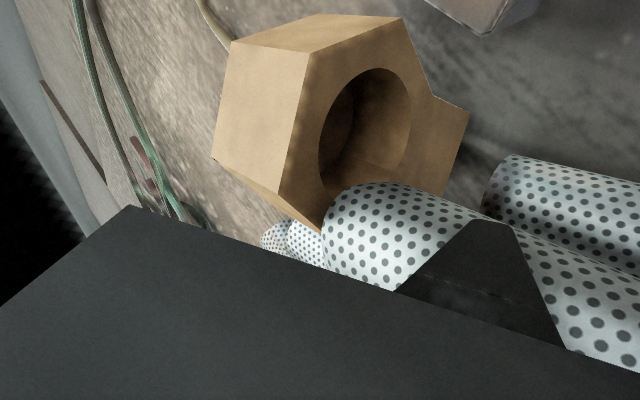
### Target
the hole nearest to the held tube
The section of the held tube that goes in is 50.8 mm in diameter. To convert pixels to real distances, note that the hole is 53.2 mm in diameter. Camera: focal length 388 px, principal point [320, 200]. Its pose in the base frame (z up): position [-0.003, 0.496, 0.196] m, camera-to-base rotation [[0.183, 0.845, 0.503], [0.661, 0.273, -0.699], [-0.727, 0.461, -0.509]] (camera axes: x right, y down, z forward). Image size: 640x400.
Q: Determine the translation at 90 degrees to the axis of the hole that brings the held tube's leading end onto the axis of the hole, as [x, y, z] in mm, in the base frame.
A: [-35.0, 3.1, -12.9]

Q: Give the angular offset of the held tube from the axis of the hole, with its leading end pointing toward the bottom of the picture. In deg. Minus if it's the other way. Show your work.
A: Leading end at [358, 230]
20 mm back along its center line: [396, 252]
If it were straight, that would be at [397, 251]
The difference has a component of 0.8 px toward the bottom of the picture
At about 2.61 px/mm, that's 0.8 / 2.61 = 0.3 mm
Its back end leans asin(0.3 / 20) = 1° that way, so its leading end points toward the top of the picture
Final answer: -1

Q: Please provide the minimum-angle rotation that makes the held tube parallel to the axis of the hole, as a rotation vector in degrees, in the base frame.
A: [-1, 0, 1]

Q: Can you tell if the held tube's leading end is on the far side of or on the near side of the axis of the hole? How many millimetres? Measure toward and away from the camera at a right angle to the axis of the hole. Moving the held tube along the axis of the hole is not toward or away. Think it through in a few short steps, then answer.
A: Leading end at [358, 230], hole at [369, 140]
Gap along the axis ≈ 3.0 mm
Pushed straight in, it lands at [353, 227]
Its miss has a component of 20.6 px to the far side
Scale that way ≈ 1.47 px/mm
Offset = 20.6 / 1.47 = 14.0 mm
Final answer: 14.0 mm to the far side

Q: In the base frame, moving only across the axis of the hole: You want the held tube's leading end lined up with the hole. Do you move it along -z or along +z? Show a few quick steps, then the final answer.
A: Move toward the bottom of the picture ≈ -34.7 mm, along [0.74, -0.07, 0.67]
Move to the far side ≈ -14.0 mm, along [0.67, -0.06, -0.74]
z: -34.7 × 0.67 + -14.0 × -0.74 = -12.9 mm
Final answer: -z

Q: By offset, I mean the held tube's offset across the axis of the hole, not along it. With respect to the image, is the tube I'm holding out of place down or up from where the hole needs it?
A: down

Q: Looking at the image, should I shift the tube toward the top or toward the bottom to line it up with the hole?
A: Shift it toward the top of the image.

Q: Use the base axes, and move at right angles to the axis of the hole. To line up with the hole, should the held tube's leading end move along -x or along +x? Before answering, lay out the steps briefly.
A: Move toward the bottom of the picture ≈ -34.7 mm, along [0.74, -0.07, 0.67]
Move to the far side ≈ -14.0 mm, along [0.67, -0.06, -0.74]
x: -34.7 × 0.74 + -14.0 × 0.67 = -35.1 mm
Final answer: -x

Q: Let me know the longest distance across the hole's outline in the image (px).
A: 141

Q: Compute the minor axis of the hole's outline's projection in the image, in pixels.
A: 85

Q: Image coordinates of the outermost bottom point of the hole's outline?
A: [341, 203]

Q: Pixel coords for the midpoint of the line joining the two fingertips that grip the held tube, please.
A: [487, 288]

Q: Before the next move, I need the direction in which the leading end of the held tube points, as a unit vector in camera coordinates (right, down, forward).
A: [-0.67, -0.36, 0.65]
